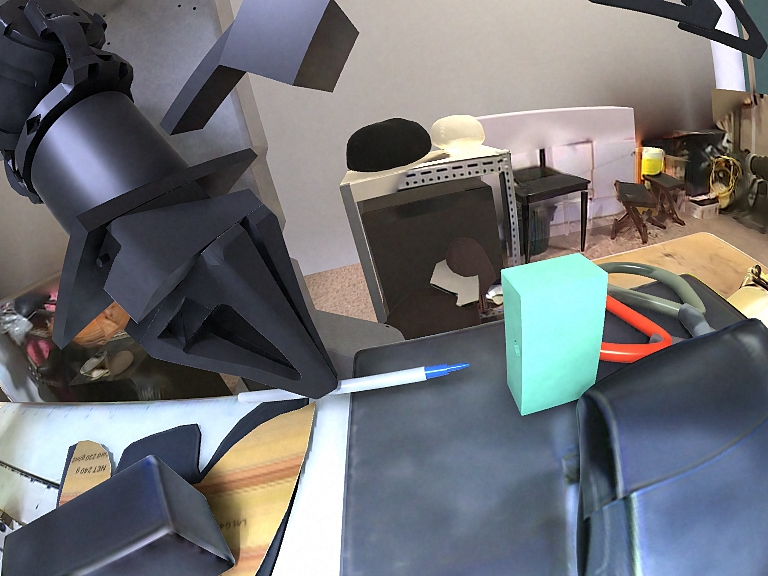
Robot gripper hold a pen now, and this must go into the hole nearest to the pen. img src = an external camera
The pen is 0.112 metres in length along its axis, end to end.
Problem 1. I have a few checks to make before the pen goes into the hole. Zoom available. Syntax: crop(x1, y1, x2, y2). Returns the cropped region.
crop(390, 290, 550, 450)
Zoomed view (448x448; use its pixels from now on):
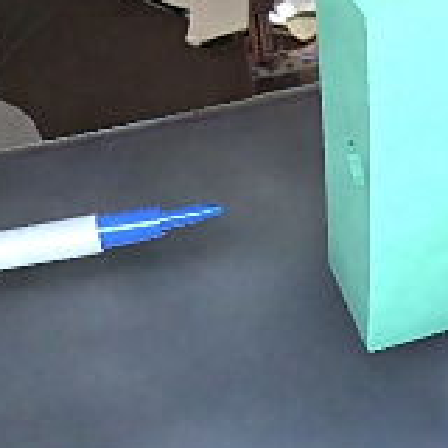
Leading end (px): (221, 208)
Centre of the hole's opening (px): (355, 163)
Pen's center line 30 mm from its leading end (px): (21, 246)
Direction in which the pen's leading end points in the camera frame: [0.95, -0.22, -0.22]
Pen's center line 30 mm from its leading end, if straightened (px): (17, 250)
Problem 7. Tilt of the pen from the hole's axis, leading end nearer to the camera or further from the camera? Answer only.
Nearer
